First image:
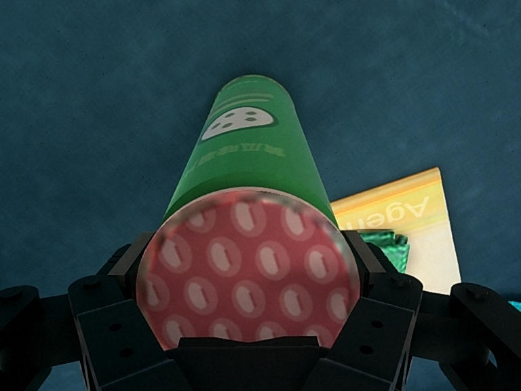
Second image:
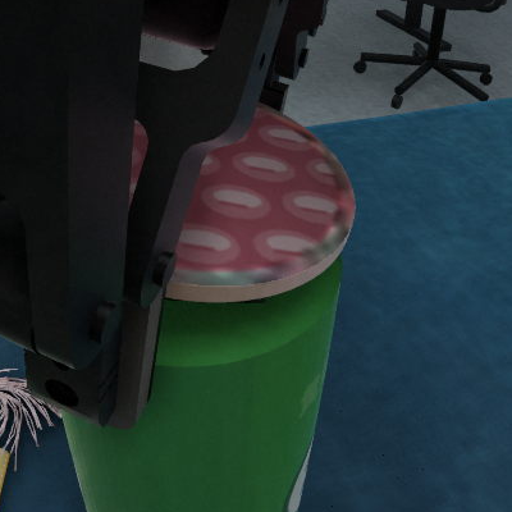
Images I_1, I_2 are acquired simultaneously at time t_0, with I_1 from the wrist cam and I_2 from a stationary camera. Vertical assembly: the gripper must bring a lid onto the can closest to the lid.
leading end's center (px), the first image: (248, 292)
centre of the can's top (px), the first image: (249, 259)
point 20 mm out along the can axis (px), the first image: (249, 294)
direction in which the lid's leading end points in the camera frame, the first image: [-0.02, -0.24, 0.97]
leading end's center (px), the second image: (184, 175)
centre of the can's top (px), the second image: (185, 248)
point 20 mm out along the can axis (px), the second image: (186, 170)
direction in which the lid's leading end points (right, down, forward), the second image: [-0.17, 0.82, 0.55]
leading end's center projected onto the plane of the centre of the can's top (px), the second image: (184, 247)
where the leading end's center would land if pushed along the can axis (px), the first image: (249, 260)

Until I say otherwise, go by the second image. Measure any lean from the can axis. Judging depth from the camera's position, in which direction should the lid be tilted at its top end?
Away from the camera's position

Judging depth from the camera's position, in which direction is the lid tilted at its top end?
Toward the camera's position

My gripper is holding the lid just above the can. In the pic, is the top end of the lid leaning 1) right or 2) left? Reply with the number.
1

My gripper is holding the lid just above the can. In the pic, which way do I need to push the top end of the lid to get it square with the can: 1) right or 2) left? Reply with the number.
2
